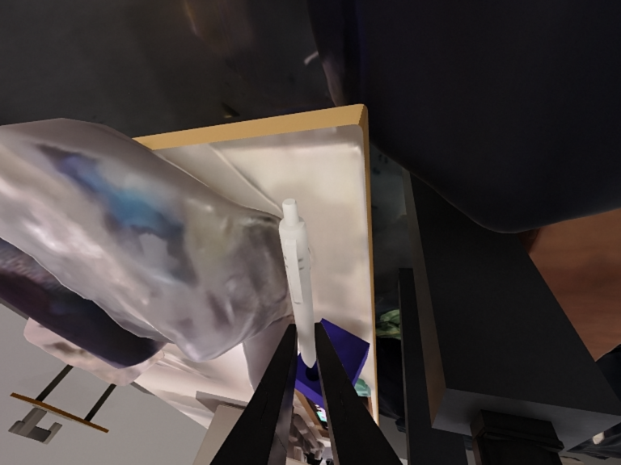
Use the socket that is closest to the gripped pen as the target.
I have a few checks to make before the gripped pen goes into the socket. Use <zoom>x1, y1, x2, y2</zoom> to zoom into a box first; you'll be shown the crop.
<zoom>260, 320, 360, 420</zoom>
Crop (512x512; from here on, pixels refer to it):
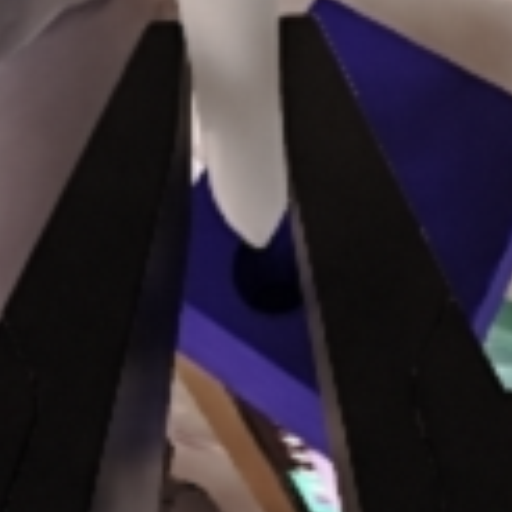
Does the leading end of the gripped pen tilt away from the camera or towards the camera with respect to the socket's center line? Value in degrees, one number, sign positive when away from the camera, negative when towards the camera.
+1
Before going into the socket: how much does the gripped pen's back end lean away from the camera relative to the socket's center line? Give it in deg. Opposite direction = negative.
-1
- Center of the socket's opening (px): [274, 268]
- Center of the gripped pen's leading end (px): [260, 246]
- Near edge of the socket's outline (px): [280, 315]
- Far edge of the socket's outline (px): [268, 224]
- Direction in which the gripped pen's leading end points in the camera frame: [0.05, 0.75, 0.66]
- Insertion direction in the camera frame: [0.06, 0.77, 0.64]
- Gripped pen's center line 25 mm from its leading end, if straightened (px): [248, 164]
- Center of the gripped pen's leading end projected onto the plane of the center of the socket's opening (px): [263, 269]
